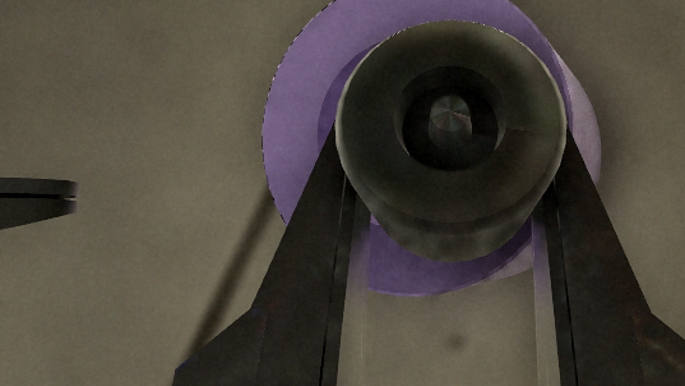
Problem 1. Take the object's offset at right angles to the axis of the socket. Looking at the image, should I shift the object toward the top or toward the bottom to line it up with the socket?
Shift it toward the top of the image.
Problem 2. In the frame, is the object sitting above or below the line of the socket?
Below
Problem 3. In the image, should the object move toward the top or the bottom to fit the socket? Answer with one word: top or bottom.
top
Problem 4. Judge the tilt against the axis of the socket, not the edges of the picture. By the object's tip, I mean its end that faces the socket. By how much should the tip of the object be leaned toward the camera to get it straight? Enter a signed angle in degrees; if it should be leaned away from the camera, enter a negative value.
9°
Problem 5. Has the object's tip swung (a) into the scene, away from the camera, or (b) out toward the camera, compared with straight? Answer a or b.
a
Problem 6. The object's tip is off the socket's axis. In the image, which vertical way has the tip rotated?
Down
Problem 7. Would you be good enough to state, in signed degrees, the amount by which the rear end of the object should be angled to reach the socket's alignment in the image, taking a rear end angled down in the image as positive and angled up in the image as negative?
+18°
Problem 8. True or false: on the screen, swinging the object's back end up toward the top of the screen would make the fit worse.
True
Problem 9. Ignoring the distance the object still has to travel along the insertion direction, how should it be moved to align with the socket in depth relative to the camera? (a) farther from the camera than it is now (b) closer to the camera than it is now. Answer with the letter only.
a
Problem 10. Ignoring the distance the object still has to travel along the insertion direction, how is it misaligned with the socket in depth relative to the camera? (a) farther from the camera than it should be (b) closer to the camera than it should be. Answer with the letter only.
b
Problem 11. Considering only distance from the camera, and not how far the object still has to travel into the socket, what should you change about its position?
Move it farther from the camera
